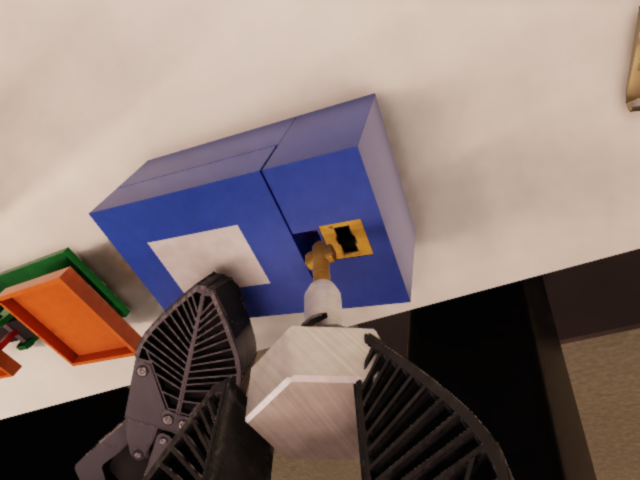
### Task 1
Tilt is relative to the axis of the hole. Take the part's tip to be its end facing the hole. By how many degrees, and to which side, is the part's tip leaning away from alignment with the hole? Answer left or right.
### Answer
13 degrees, left
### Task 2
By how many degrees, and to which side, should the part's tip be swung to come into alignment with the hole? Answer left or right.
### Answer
13 degrees, right
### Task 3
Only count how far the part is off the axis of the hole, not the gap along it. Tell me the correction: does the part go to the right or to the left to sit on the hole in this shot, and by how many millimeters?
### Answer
To the right, 9 millimeters
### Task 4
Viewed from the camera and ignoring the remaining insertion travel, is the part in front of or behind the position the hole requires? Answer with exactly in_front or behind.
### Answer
in_front
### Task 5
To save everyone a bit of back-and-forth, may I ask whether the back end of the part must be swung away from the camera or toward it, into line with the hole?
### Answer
Away
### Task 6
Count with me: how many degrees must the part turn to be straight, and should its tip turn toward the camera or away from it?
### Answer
5 degrees, toward the camera.
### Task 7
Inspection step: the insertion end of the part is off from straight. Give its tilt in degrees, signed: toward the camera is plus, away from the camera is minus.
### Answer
-5°
